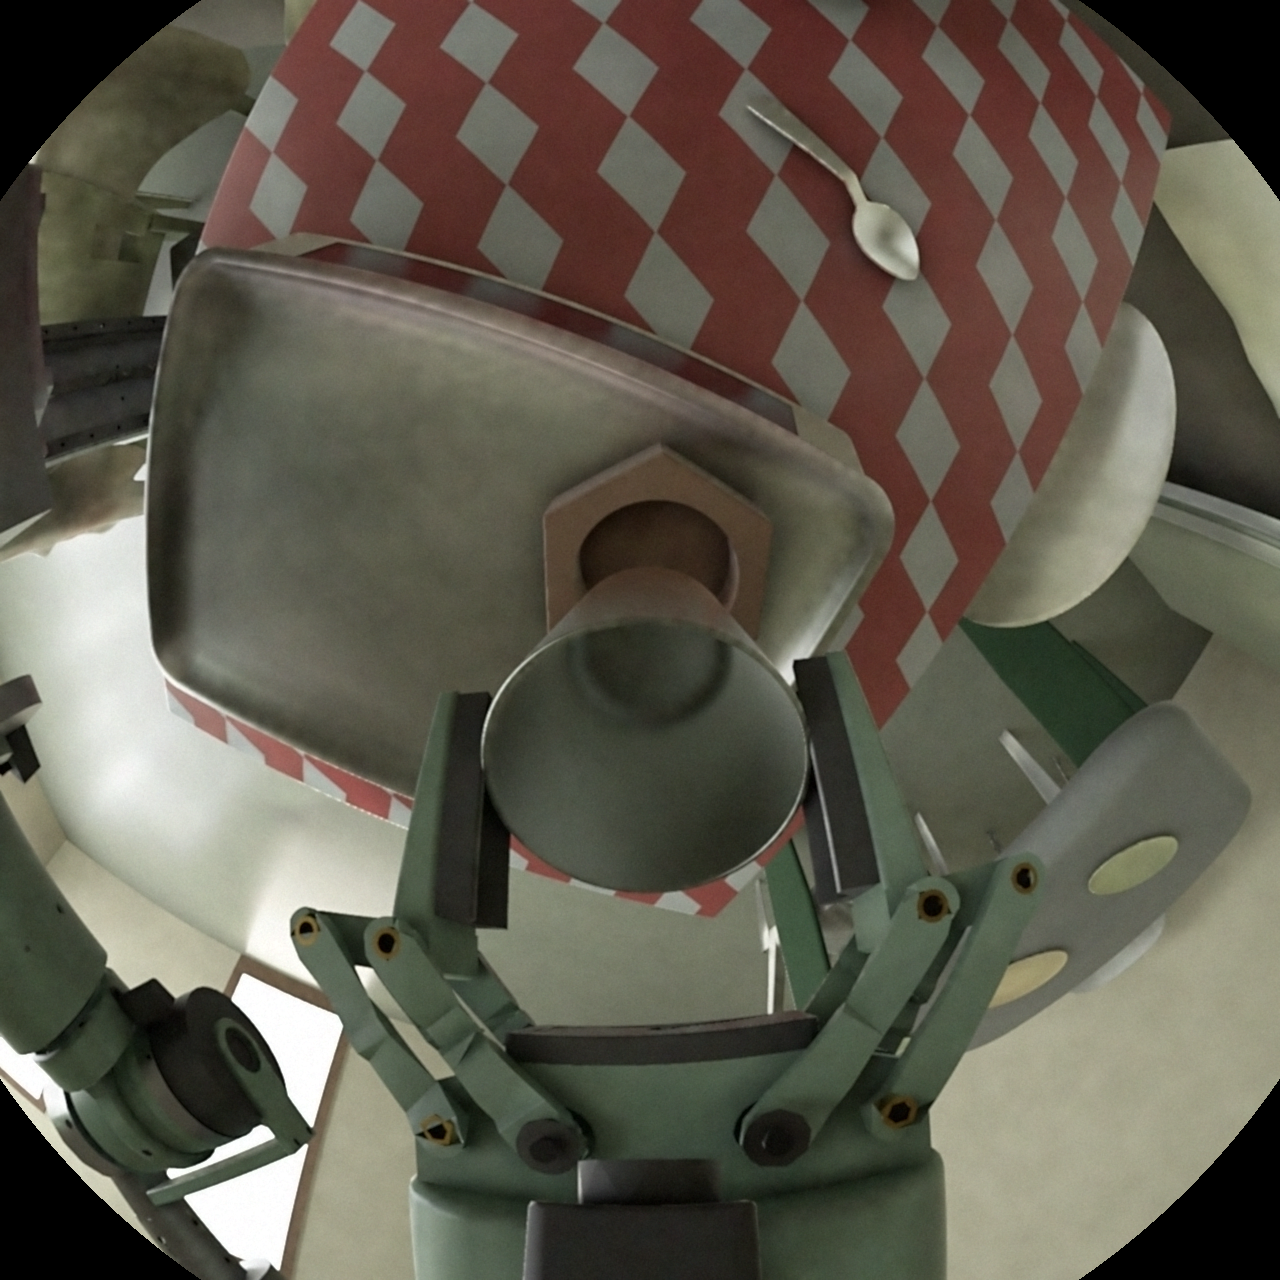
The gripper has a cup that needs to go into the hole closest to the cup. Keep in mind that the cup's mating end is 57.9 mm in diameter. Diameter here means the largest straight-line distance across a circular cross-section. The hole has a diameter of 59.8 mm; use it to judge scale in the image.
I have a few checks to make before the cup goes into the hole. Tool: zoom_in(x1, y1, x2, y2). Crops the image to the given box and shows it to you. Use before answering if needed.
zoom_in(300, 490, 910, 1100)
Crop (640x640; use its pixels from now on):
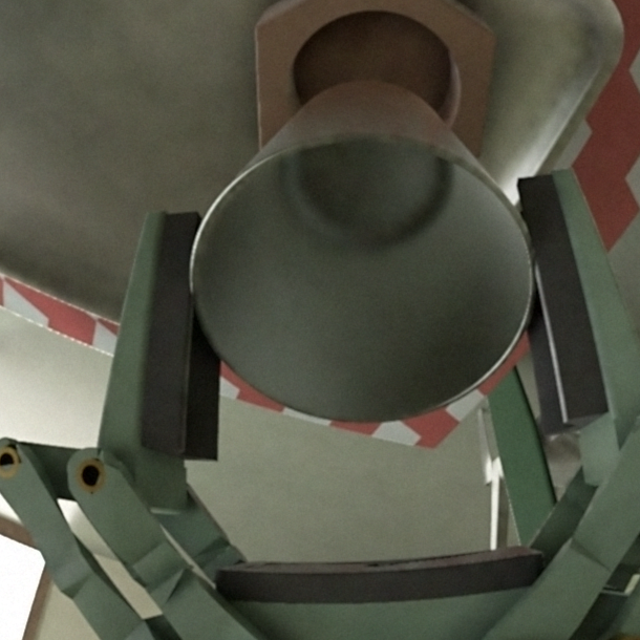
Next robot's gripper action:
Swing the cup's rear end 9° away from the camera, pivoting on its leading end. Shift the cup 4 mm right and 13 mm towards the camera. Then slide it straight in.
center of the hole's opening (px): [373, 95]
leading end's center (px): [366, 165]
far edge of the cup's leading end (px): [370, 242]
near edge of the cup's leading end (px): [362, 80]
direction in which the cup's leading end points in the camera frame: [0.03, -0.34, 0.94]
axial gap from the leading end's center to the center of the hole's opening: 25 mm
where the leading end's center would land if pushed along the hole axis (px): [365, 130]
